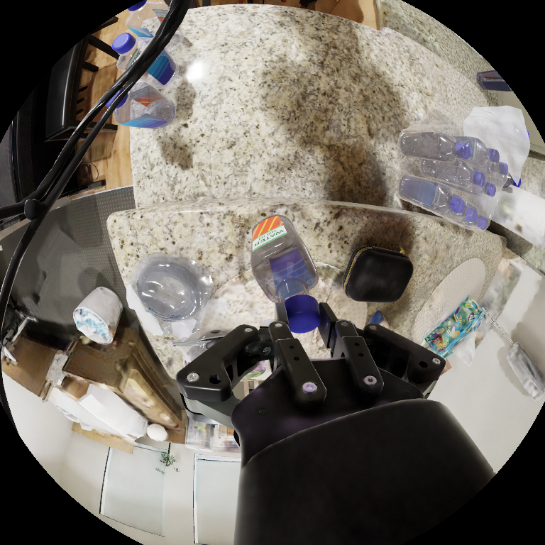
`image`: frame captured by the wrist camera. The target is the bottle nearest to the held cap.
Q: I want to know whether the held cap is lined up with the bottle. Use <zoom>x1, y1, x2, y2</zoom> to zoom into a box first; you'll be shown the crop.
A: <zoom>250, 260, 350, 360</zoom>
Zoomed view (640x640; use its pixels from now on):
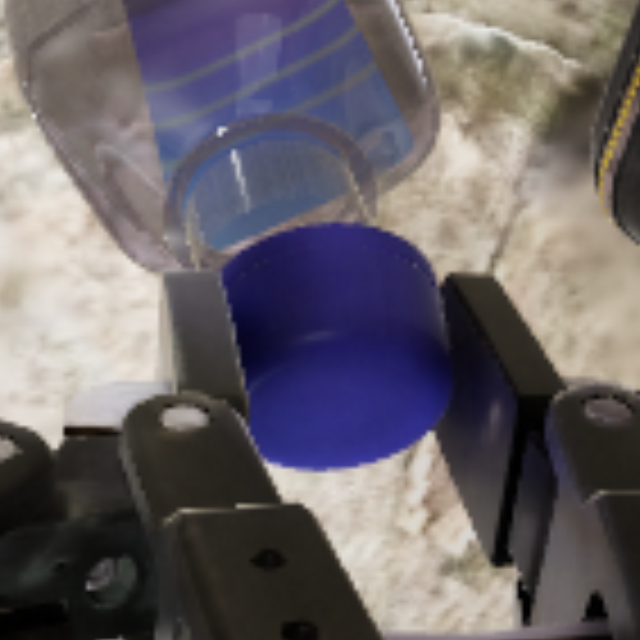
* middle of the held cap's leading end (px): (321, 302)
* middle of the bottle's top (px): (290, 272)
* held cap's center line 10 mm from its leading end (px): (329, 361)
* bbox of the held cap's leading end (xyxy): [204, 220, 437, 374]
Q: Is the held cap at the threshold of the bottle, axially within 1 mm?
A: no
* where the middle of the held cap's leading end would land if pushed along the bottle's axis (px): (309, 265)
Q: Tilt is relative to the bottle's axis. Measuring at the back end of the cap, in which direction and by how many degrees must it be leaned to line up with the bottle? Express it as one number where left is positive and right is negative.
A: -8°
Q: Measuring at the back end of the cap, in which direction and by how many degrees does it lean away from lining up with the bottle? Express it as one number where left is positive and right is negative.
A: +8°
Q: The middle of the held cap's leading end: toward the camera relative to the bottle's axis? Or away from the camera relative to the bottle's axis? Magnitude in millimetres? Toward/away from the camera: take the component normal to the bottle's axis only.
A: 0 mm
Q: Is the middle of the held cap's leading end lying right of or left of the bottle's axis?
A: right
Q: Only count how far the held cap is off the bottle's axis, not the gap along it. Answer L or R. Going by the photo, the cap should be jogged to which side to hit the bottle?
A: L
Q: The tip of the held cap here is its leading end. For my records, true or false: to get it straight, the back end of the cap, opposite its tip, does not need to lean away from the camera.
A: True
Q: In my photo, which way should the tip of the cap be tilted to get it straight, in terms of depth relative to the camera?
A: Away from the camera
